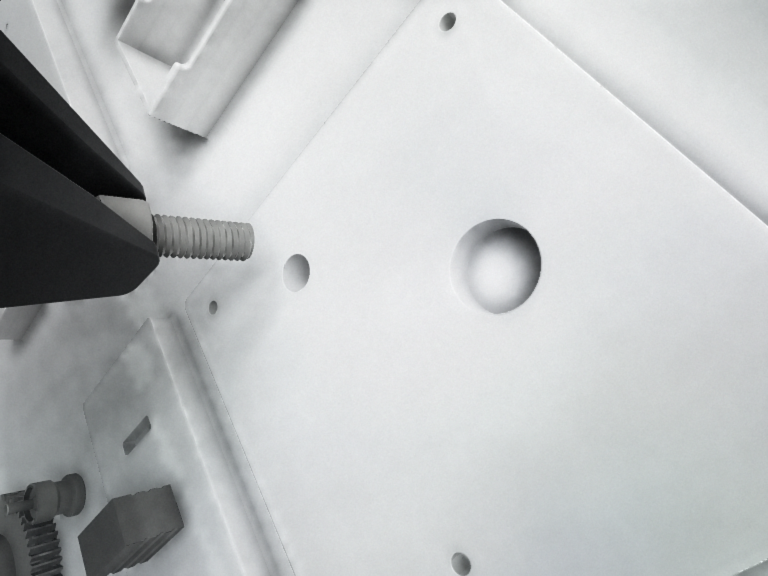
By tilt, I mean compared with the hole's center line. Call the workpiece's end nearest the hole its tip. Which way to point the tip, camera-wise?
Away from the camera.
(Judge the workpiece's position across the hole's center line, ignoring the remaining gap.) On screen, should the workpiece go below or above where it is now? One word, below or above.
below
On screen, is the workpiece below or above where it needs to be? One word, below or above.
above
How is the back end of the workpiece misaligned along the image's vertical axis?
Tilted down
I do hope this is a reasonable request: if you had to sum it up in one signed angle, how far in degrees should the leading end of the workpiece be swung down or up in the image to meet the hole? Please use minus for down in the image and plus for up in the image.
-7°
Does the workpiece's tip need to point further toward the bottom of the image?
Yes
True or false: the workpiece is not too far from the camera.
False
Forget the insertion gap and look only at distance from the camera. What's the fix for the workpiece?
Move it toward the camera.
